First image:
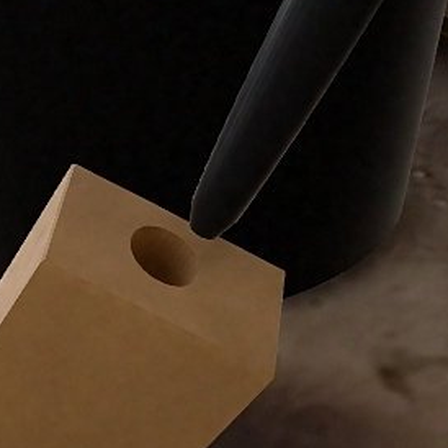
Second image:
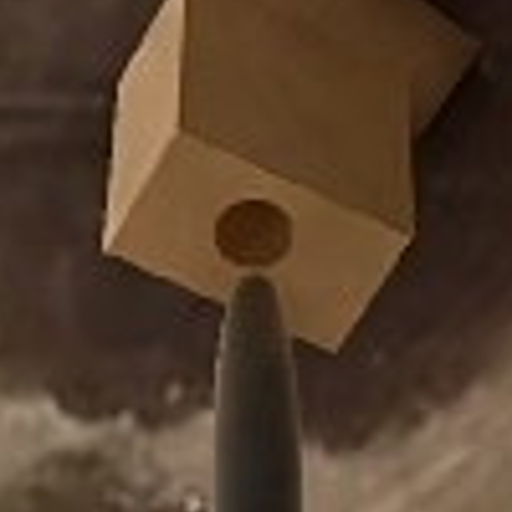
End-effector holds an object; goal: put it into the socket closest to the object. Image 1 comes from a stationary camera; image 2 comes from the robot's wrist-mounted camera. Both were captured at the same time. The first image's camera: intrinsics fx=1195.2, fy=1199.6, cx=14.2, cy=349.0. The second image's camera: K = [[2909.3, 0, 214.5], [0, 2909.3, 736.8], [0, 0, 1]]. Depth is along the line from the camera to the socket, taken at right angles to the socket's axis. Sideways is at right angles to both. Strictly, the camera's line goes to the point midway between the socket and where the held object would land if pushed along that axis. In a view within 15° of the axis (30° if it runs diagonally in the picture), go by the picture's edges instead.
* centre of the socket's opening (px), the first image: (165, 255)
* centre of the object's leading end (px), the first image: (203, 230)
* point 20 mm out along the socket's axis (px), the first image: (238, 159)
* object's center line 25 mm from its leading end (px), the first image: (291, 72)
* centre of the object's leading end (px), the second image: (254, 287)
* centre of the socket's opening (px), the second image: (254, 234)
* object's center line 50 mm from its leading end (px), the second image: (256, 445)
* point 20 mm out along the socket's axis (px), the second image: (251, 318)
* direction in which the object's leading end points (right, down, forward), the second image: [0.01, -0.52, 0.86]
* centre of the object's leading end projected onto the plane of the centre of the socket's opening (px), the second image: (255, 250)
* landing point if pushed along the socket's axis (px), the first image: (171, 270)
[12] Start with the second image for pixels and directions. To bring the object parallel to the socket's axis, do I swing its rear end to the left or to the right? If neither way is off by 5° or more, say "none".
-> none
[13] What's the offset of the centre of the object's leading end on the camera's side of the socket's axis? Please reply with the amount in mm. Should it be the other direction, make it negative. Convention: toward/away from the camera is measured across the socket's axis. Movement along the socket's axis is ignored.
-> -2.7
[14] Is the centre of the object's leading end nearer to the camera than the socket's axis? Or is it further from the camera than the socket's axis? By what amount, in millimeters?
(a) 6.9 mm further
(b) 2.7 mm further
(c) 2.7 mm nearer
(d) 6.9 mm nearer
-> b
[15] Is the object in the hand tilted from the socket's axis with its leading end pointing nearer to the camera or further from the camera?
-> further
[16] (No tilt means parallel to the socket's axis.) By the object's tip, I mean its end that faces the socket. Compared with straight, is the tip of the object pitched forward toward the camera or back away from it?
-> The tip is pitched back away from the camera.
